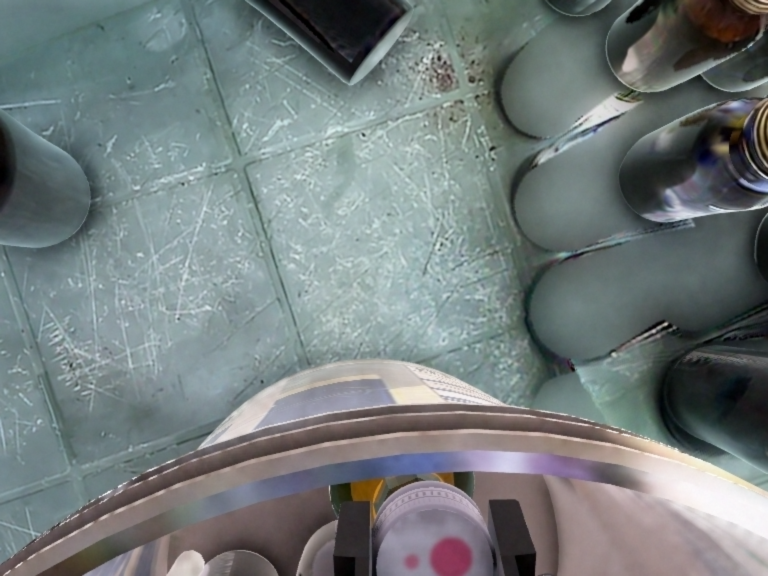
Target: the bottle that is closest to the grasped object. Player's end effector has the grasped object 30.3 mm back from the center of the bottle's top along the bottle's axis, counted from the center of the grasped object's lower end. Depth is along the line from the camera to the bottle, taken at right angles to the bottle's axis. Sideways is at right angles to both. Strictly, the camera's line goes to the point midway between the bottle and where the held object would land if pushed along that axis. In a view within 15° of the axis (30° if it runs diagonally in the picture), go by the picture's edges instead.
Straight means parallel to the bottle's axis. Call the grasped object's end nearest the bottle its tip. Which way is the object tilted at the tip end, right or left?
Right
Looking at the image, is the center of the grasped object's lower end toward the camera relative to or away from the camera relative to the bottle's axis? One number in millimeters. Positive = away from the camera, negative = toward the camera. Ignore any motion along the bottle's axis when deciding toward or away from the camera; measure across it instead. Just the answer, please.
-4.6
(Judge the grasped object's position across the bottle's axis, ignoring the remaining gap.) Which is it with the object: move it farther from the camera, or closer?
Move it farther from the camera, 4.6 mm.
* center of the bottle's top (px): [417, 518]
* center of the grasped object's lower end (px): [429, 538]
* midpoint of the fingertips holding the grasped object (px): [429, 529]
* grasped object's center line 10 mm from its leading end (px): [432, 553]
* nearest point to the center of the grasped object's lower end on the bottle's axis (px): [434, 555]
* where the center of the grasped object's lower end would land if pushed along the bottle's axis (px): [412, 502]
